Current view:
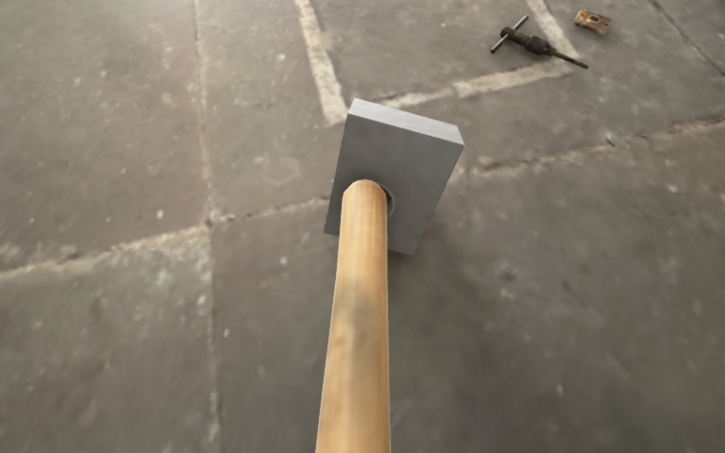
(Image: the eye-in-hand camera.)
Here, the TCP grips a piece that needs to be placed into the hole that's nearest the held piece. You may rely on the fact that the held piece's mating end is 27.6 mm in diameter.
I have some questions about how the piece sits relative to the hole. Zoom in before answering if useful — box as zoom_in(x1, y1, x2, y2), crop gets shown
zoom_in(200, 140, 460, 400)
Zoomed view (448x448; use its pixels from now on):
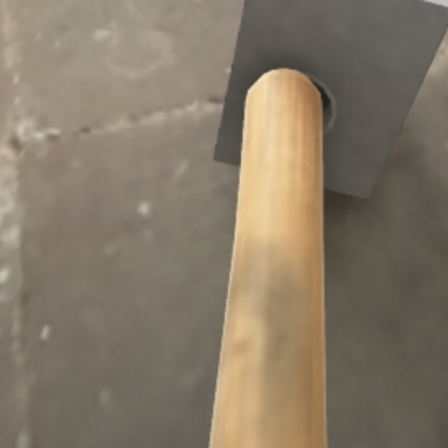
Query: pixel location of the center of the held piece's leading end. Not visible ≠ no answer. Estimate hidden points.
(283, 91)
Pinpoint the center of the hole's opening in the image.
(291, 110)
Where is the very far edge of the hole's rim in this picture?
(285, 142)
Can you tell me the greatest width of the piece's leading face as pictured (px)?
62
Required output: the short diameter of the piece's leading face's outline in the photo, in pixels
46
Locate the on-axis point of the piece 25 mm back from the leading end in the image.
(284, 139)
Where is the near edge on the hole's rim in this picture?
(297, 74)
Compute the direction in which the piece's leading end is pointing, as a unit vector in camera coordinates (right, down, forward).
[0.00, -0.74, 0.67]
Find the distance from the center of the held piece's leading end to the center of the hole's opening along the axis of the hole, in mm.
3.8
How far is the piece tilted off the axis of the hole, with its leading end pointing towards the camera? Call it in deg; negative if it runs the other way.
10
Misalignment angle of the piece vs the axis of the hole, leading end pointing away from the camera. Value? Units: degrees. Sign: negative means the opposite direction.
-10
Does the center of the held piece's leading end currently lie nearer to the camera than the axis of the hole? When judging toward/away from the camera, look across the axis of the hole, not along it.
Yes
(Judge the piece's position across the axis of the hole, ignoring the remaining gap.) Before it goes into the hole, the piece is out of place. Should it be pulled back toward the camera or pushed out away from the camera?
Pushed out
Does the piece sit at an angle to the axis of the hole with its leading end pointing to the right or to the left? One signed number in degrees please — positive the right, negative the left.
-8
